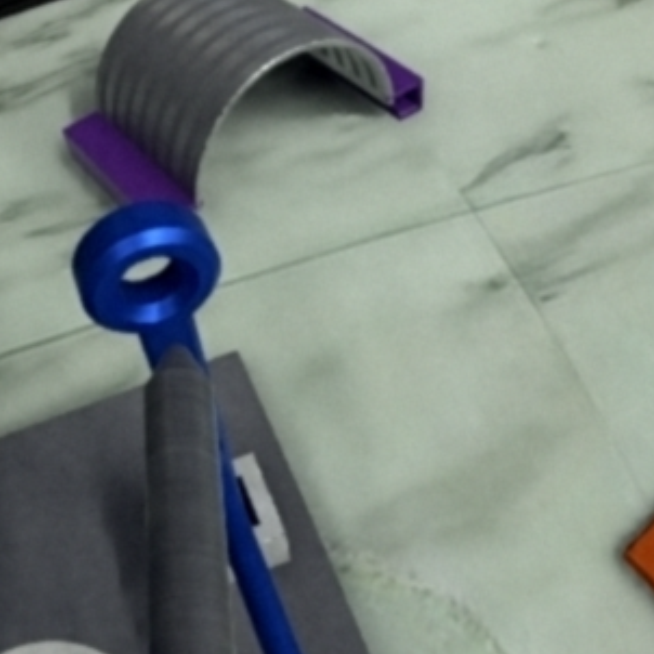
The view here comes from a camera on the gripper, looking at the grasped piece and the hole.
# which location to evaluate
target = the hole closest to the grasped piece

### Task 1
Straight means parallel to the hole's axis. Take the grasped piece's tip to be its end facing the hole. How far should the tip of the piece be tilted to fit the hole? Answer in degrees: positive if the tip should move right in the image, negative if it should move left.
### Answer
-13°
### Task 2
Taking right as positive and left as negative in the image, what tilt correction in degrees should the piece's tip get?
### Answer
-13°
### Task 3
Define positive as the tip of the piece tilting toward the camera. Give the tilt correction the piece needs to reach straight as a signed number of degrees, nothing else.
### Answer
8
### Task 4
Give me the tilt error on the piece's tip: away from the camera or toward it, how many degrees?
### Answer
Away from the camera, 8°
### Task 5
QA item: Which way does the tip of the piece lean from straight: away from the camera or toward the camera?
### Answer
The tip leans 8° away from the camera.
